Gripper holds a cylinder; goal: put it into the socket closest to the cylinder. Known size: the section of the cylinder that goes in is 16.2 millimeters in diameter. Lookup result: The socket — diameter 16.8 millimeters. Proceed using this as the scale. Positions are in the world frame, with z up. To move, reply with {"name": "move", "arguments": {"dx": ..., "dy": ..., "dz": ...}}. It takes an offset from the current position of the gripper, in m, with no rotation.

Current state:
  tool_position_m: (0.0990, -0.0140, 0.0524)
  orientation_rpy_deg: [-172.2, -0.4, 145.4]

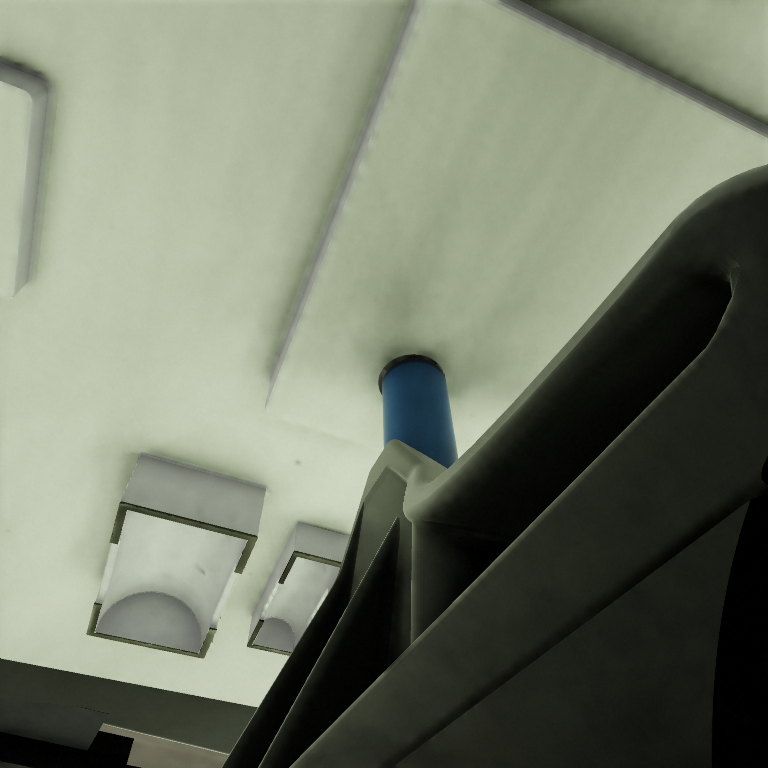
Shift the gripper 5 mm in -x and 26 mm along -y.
{"name": "move", "arguments": {"dx": -0.0050, "dy": -0.0260, "dz": 0.0000}}
